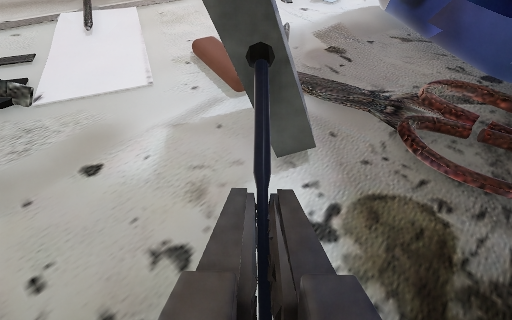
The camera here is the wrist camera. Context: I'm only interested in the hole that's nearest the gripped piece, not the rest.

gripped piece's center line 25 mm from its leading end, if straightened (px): (263, 101)
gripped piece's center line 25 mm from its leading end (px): (262, 115)

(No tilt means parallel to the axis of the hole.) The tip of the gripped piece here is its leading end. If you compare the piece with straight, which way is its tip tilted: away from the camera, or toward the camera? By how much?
Toward the camera, 13 degrees
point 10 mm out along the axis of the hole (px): (260, 68)

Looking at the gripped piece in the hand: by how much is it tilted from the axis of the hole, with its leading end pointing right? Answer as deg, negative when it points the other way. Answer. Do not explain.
+1
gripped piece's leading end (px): (261, 64)
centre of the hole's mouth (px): (260, 56)
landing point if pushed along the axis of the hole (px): (261, 58)
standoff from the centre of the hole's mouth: 5.5 mm

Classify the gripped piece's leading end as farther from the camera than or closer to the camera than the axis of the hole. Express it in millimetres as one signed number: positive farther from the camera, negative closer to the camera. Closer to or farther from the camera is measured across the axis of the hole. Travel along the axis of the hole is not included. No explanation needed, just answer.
+0.5
